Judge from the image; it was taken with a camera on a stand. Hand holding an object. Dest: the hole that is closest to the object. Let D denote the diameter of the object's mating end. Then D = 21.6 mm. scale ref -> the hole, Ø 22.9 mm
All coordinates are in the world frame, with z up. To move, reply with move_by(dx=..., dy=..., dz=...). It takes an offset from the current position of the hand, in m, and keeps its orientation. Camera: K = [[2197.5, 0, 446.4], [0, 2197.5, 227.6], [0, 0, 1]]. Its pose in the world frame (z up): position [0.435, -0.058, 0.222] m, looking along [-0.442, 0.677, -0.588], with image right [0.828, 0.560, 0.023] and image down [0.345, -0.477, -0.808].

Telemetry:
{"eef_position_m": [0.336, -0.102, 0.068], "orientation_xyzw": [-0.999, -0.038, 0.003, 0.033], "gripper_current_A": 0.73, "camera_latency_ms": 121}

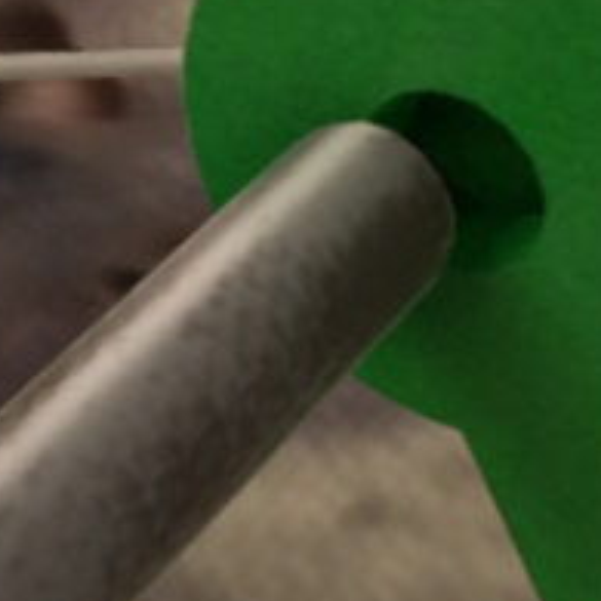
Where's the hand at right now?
[0.336, -0.102, 0.068]
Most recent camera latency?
121 ms
